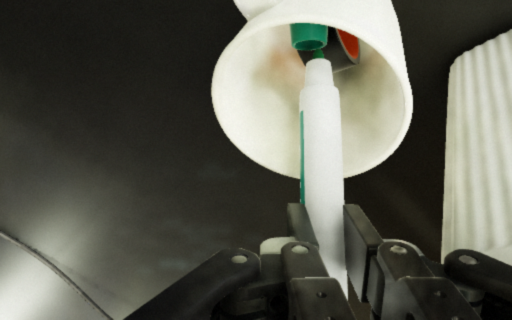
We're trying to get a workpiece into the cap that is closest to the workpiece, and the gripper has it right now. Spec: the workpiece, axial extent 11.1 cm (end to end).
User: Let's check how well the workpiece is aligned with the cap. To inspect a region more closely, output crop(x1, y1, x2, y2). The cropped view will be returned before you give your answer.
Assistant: crop(230, 10, 380, 160)
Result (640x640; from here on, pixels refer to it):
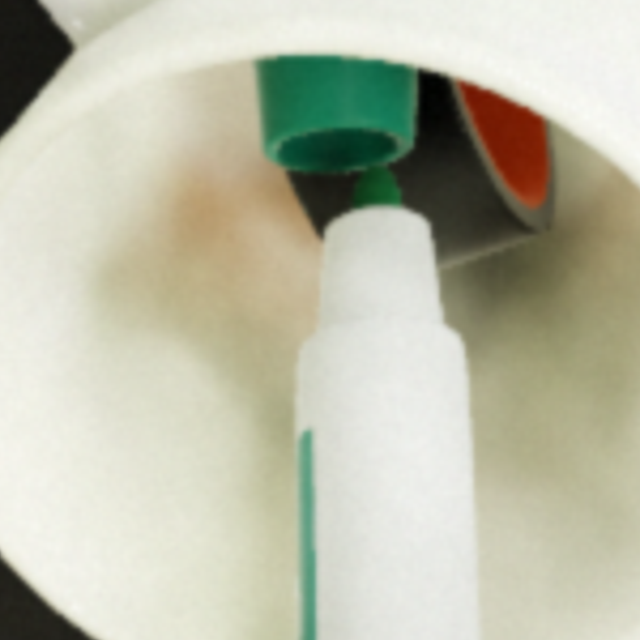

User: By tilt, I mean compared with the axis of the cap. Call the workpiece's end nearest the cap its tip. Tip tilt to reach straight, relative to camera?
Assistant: 12° toward the camera.

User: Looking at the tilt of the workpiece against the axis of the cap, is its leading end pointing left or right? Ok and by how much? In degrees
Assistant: 1° left
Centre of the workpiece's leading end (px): [375, 171]
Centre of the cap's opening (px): [337, 149]
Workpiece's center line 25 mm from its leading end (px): [381, 386]
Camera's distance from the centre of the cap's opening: 20.3 cm
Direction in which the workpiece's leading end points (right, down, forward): [0.02, -0.96, 0.27]
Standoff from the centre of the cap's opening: 3.6 mm
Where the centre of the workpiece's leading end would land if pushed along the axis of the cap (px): [375, 139]
